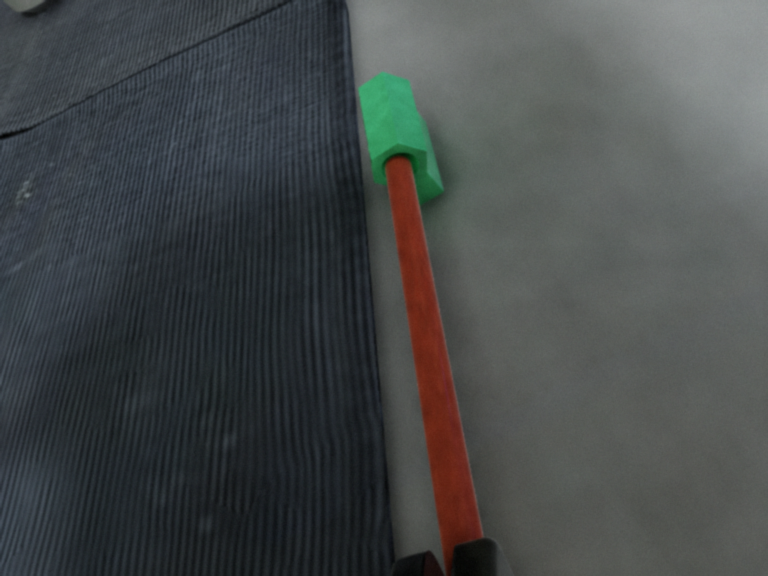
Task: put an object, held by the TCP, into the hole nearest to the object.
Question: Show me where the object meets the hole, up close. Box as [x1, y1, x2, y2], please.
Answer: [340, 120, 450, 230]
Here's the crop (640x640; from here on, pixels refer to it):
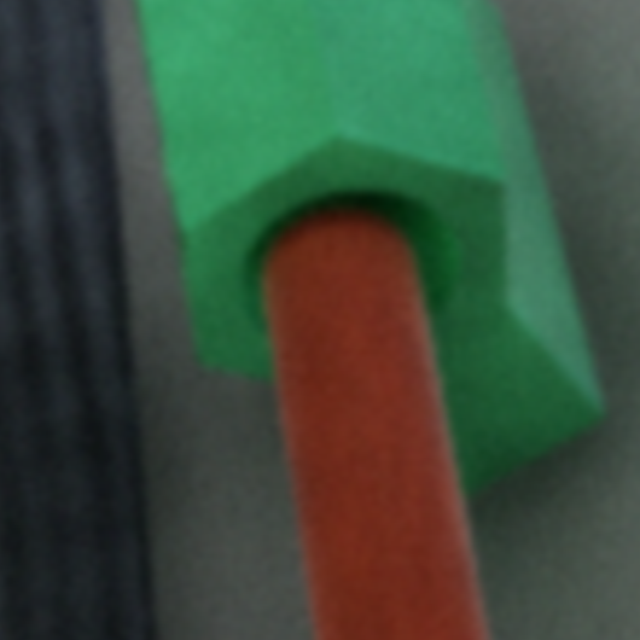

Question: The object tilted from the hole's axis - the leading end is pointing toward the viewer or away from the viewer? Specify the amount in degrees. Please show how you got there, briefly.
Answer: Leading end at (337, 265)
10 mm back along its center line: (358, 389)
If it were straight, that would be at (366, 401)
The difference has a component of 12.7 px toward the viewer
At about 13.98 px/mm, that's 12.7 / 13.98 = 0.9 mm
Its tail end leans asin(0.9 / 10) = 5° that way, so its leading end points away from the viewer
Answer: 5 deg away

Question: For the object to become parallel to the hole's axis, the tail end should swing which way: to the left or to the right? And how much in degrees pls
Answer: 1 deg right

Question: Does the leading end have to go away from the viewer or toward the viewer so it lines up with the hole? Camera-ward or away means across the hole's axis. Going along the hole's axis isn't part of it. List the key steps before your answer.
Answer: Leading end at (337, 265), hole at (349, 275)
Gap along the axis ≈ 1.1 mm
Pushed straight in, it lands at (334, 251)
Its miss has a component of 26.7 px toward the viewer
Scale that way ≈ 13.98 px/mm
Offset = 26.7 / 13.98 = 1.9 mm
Answer: Away

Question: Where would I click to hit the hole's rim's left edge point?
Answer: (240, 299)

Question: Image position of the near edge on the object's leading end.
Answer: (324, 203)

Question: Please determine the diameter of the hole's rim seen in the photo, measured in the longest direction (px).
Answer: 223

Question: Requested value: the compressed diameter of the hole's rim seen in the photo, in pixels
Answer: 162

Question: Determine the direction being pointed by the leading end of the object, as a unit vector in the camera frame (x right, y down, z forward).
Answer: [-0.09, -0.75, 0.66]

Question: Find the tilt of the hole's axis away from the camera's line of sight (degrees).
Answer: 44

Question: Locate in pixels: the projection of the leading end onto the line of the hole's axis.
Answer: (352, 289)
